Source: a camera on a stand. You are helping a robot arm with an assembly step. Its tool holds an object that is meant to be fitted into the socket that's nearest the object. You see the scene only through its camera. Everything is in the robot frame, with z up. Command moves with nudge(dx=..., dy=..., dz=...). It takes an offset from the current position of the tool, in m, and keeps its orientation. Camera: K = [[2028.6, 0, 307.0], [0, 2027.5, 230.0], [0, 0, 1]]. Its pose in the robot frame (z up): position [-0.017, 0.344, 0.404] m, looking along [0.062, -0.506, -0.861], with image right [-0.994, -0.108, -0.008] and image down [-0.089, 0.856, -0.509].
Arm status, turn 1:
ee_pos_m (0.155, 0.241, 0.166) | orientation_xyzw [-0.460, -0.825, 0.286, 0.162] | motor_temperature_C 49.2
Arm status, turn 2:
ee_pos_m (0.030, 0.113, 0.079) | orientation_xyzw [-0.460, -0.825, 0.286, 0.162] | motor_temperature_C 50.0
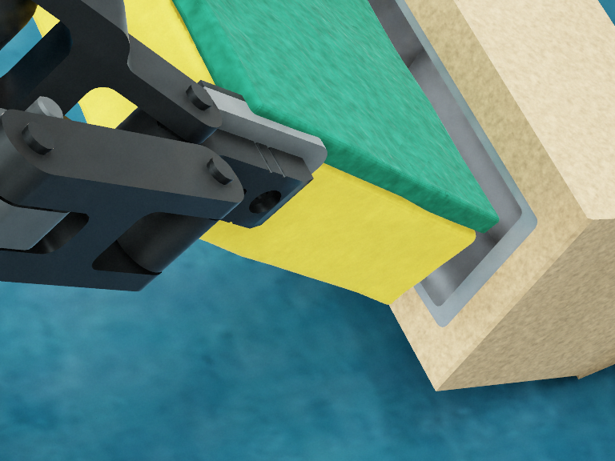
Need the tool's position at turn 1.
(0.155, 0.241, 0.166)
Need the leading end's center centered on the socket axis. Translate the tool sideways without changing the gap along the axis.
nudge(dx=0.000, dy=-0.001, dz=0.001)
